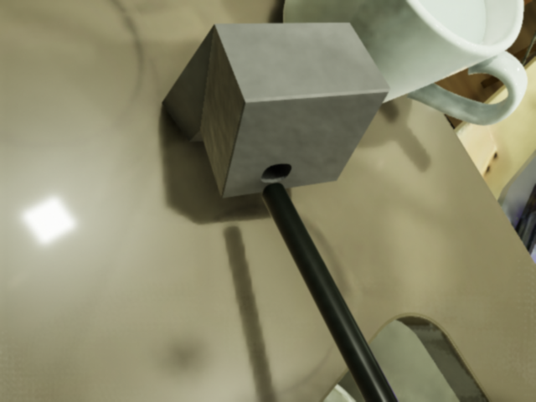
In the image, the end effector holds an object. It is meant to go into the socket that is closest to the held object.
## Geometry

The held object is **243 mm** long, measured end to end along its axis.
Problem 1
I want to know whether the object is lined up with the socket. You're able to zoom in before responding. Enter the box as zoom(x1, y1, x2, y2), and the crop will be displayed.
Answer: zoom(210, 140, 350, 280)
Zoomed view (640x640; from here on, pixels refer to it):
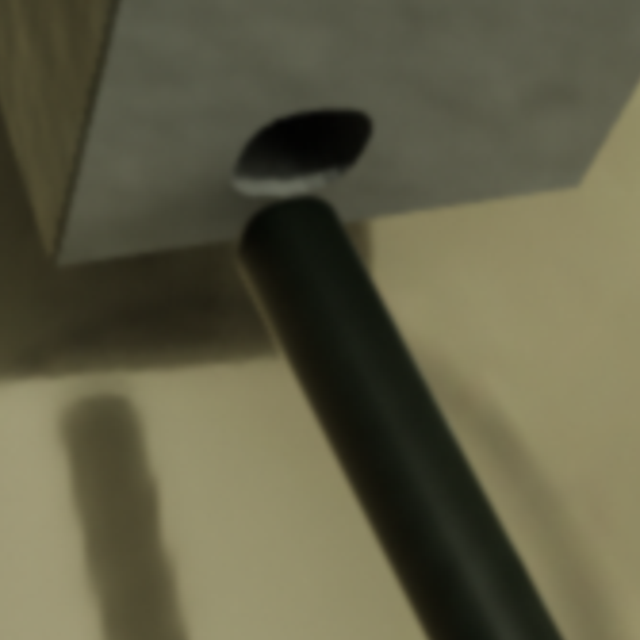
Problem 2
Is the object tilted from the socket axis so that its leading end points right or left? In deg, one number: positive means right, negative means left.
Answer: -6
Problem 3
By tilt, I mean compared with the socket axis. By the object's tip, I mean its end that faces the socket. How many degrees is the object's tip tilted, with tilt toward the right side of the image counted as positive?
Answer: -6°
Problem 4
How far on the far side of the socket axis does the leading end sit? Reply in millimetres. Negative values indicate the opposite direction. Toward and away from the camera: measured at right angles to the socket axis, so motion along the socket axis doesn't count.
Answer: 3.2
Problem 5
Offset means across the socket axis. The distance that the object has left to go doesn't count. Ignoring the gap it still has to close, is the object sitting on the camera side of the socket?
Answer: No
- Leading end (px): (277, 220)
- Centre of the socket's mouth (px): (302, 153)
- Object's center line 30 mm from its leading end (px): (457, 568)
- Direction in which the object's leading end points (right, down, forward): [-0.40, -0.80, 0.45]
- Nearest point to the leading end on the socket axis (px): (313, 182)
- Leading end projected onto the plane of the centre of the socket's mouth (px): (266, 191)
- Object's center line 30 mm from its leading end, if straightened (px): (416, 582)
